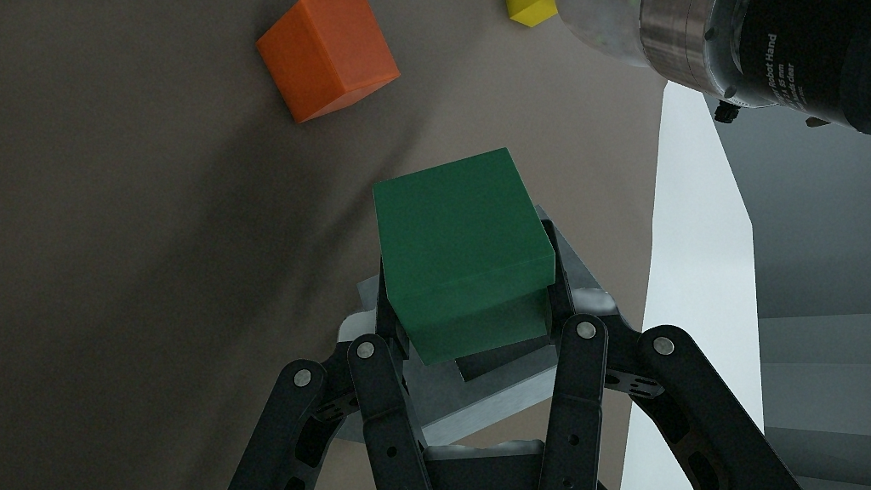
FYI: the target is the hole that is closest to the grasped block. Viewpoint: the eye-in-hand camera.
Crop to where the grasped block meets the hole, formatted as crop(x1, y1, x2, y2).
crop(300, 190, 600, 490)
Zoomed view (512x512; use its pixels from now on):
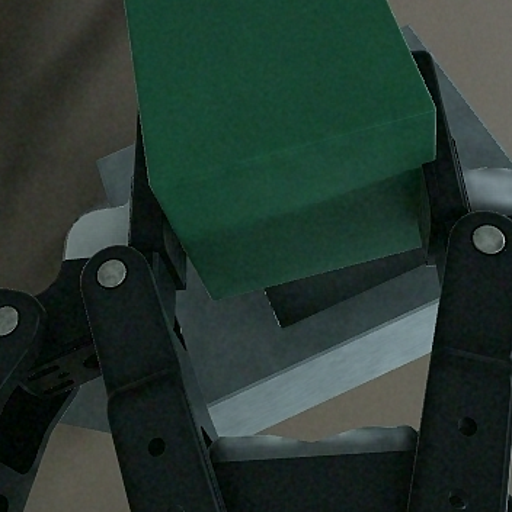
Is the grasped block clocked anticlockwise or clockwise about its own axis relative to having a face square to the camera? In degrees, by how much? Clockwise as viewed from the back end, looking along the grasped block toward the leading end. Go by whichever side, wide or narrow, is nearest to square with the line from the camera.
1 degree anticlockwise
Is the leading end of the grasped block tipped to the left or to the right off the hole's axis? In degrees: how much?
1 degree left
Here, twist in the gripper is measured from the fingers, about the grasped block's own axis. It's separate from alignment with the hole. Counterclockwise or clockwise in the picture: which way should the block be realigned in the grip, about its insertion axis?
clockwise
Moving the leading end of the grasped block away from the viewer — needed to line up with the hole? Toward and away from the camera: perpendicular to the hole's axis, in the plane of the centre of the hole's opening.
Yes
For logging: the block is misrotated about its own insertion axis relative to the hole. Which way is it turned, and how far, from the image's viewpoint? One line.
clockwise 10 degrees
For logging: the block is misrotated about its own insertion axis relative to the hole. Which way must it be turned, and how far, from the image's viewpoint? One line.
counterclockwise 10 degrees
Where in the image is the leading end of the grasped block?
[296, 179]
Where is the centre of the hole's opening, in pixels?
[331, 203]
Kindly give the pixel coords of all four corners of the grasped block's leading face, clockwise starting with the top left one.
[180, 125], [367, 74], [435, 245], [211, 303]
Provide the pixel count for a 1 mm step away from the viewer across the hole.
3.4
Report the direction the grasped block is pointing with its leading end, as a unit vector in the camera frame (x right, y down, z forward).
[0.19, 0.60, 0.77]
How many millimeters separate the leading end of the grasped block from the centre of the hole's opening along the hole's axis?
27 mm
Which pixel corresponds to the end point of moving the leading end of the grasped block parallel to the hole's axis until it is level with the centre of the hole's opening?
[311, 232]
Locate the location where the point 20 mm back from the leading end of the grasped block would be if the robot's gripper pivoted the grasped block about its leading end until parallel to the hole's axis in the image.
[282, 131]
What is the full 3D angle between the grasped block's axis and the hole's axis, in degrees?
1
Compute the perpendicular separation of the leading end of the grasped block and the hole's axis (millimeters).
10
